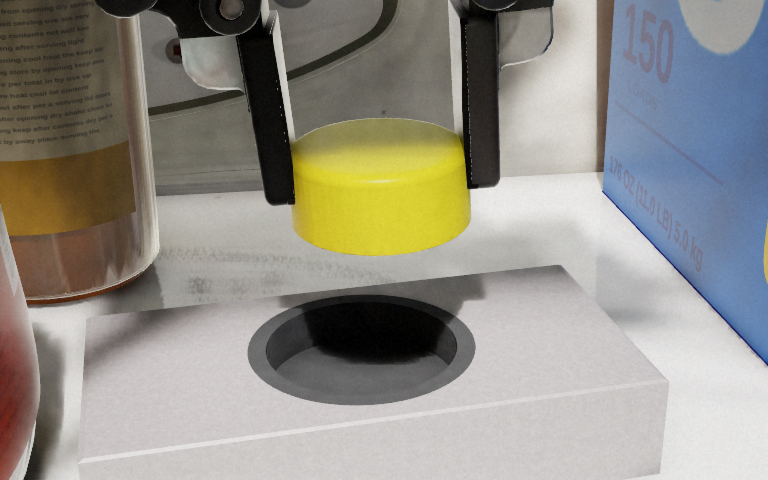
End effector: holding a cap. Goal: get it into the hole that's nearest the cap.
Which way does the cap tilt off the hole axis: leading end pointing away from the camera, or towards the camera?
away
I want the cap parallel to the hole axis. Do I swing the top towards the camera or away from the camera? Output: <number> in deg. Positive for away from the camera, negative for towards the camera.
2.1
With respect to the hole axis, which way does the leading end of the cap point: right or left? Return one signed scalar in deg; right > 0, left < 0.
0.9
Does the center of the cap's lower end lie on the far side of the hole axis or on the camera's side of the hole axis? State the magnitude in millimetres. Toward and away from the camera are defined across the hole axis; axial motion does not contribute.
4.1 mm to the far side
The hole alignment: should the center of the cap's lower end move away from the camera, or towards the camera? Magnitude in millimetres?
4.1 mm towards
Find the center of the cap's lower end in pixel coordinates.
(381, 217)
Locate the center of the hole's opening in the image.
(361, 344)
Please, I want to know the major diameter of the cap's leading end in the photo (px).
180
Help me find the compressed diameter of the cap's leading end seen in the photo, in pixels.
73
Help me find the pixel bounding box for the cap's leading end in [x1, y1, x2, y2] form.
[291, 183, 471, 256]
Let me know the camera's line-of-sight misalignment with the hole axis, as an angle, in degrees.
61.3
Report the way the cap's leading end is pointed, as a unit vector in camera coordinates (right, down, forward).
[0.03, 0.90, 0.43]
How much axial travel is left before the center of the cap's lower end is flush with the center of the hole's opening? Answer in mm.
29.6 mm
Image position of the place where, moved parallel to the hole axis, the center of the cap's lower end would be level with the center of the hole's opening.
(383, 335)
